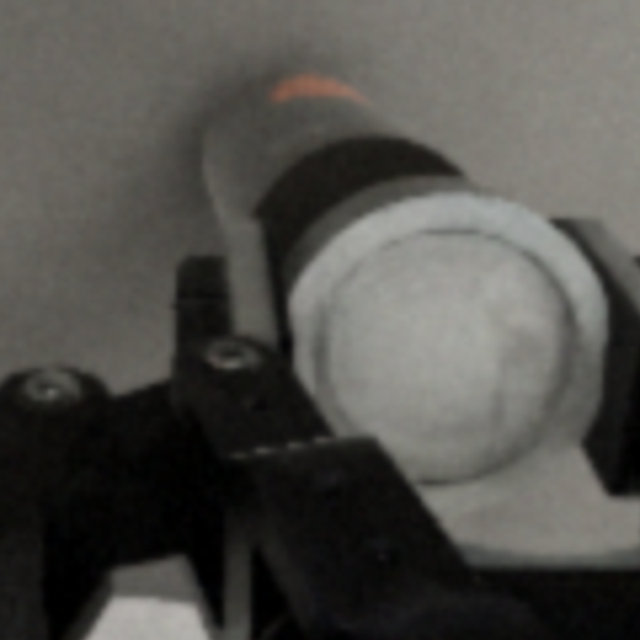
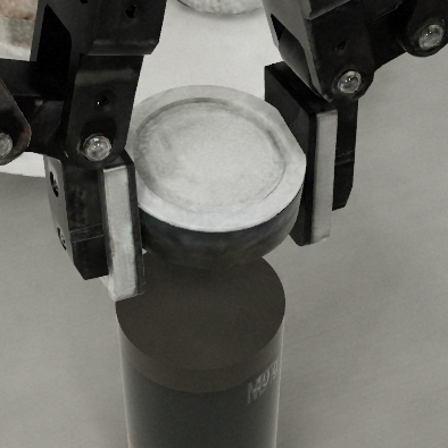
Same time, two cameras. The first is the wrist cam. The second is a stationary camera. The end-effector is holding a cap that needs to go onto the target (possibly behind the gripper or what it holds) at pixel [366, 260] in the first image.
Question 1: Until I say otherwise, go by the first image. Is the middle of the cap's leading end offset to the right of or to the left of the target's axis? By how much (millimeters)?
Left, 0.6 mm
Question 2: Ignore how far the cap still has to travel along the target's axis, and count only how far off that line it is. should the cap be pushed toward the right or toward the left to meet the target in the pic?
toward the right
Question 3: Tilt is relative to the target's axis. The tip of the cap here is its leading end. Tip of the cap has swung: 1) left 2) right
2
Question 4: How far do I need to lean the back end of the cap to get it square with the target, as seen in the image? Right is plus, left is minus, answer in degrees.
3.2°
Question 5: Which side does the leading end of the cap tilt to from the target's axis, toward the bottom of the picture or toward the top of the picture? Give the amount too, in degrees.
Down, 2.9 degrees
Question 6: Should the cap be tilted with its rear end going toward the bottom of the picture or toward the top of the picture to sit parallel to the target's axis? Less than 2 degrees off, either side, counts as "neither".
Down
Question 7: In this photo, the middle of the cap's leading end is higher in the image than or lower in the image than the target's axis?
Higher
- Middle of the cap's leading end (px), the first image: [422, 330]
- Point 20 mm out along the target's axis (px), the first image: [394, 298]
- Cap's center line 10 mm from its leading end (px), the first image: [438, 354]
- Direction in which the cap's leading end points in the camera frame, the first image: [0.02, -0.27, 0.96]
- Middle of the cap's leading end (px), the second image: [205, 194]
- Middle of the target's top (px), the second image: [200, 300]
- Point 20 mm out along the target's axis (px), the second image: [200, 245]
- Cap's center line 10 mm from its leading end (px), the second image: [208, 162]
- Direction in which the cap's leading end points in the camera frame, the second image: [-0.11, 0.60, 0.79]
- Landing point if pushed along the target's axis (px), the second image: [205, 304]
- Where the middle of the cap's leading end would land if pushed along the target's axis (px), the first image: [363, 251]
